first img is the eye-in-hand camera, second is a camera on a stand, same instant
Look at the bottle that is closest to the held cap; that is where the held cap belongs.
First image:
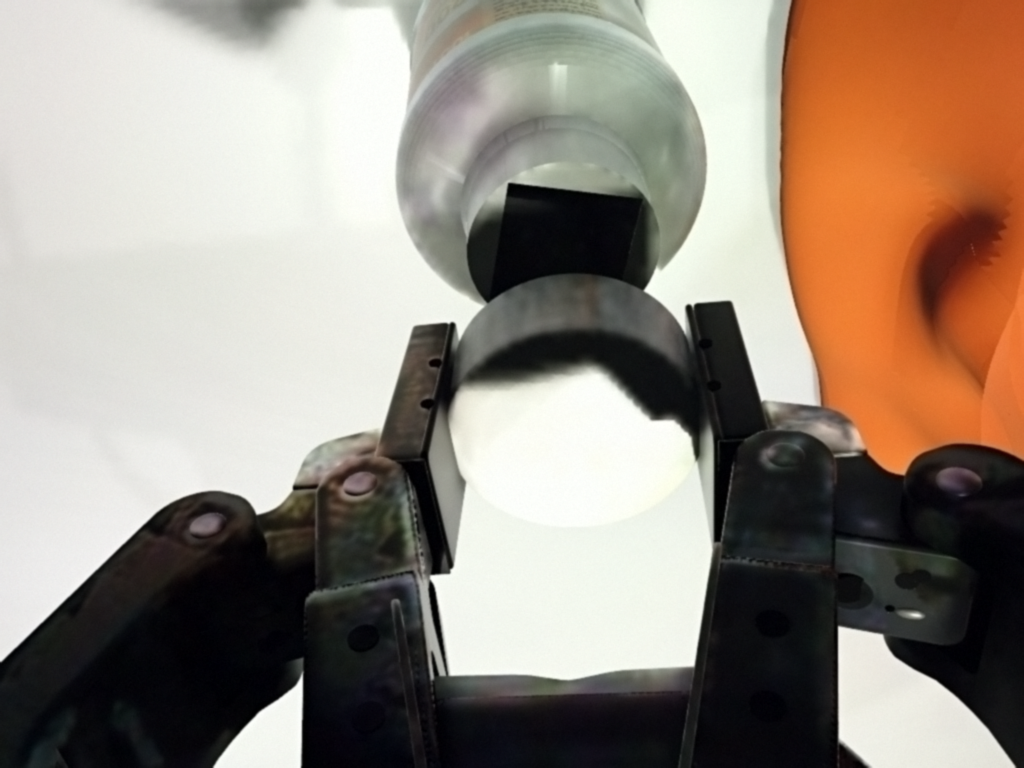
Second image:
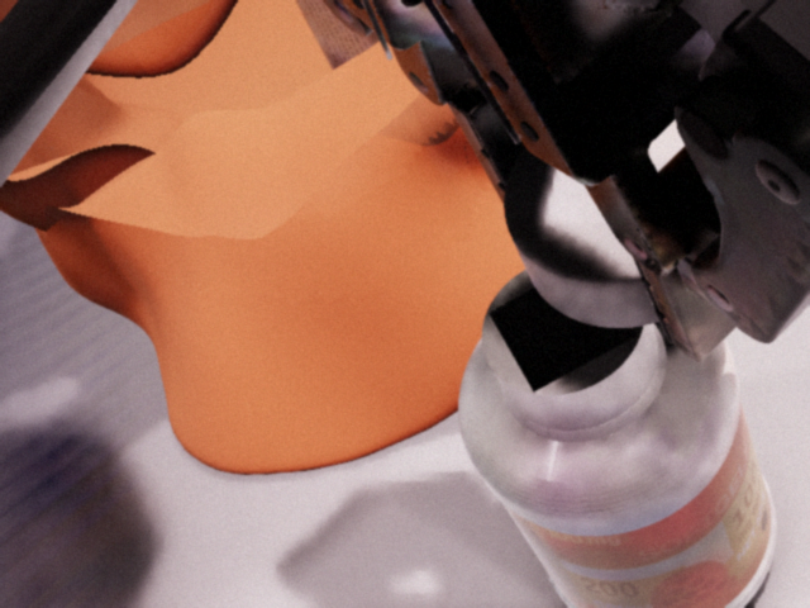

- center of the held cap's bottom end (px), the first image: [572, 377]
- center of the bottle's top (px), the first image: [563, 252]
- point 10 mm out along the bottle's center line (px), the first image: [569, 285]
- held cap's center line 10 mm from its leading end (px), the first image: [573, 415]
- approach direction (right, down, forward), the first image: [-0.04, -0.61, 0.79]
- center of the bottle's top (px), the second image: [561, 322]
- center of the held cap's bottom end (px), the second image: [629, 233]
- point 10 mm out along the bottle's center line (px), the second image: [547, 292]
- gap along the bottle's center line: 8.2 mm
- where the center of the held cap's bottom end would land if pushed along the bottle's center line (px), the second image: [638, 260]
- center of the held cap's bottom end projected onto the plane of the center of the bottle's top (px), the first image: [567, 348]

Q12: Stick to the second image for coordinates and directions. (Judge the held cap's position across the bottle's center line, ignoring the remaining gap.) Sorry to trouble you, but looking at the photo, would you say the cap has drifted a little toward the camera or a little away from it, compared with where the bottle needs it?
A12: away

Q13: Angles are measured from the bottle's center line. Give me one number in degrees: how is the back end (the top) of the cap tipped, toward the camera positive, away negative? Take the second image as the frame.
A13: +4°

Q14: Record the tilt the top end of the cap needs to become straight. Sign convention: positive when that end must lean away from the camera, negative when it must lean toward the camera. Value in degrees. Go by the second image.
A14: 4°

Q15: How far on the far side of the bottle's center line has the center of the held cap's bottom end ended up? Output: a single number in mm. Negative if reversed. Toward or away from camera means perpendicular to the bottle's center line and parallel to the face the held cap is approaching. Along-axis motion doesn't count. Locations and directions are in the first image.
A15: 18.6

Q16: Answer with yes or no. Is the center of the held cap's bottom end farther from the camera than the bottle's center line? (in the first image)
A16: yes
